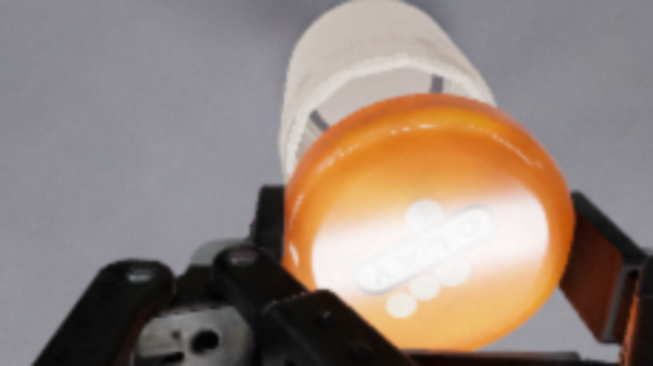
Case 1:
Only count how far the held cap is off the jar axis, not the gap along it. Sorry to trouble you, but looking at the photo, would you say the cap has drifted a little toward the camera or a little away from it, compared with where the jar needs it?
away
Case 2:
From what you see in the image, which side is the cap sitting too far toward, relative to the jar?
The right
